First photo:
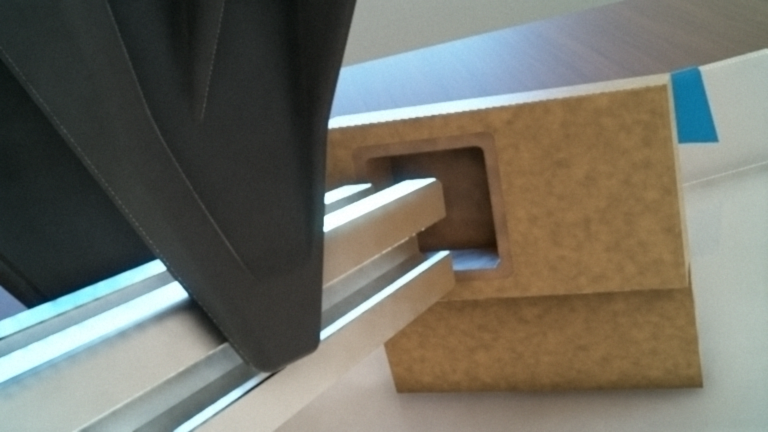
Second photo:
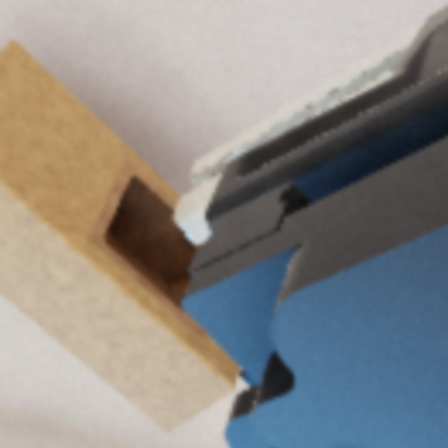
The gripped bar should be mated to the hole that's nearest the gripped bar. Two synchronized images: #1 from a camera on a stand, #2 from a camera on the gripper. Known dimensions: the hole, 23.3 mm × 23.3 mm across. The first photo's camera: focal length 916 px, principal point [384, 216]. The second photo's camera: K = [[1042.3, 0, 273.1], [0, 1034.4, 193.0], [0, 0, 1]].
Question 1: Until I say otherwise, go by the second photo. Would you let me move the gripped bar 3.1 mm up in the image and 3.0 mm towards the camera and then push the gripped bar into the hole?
Not yet. Swing the gripped bar's tail end 6 deg up in the image, pivoting on its leading end. Then make that move, and slide it straight in.
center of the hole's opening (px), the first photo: [431, 212]
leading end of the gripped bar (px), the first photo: [397, 237]
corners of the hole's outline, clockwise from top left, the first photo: [364, 158], [482, 144], [500, 267], [384, 274]
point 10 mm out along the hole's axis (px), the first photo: [416, 226]
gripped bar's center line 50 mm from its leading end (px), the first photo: [246, 322]
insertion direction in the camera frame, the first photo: [0.32, -0.25, 0.91]
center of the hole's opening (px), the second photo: [164, 246]
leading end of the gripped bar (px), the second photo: [219, 226]
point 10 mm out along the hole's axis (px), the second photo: [202, 217]
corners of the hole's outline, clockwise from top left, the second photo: [133, 172], [218, 251], [197, 324], [102, 239]
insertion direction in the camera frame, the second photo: [-0.73, 0.54, 0.42]
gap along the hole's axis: 10.0 mm
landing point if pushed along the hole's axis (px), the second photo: [181, 254]
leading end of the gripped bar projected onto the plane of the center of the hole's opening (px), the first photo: [413, 222]

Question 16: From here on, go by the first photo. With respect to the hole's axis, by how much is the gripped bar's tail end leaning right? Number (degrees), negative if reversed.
-6

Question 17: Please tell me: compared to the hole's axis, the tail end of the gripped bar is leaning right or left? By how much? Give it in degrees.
left, 6 deg

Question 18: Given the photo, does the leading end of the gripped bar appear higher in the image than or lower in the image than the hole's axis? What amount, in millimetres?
lower, 2.4 mm

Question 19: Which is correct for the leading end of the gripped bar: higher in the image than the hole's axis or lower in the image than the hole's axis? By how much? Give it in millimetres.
lower, 2.4 mm
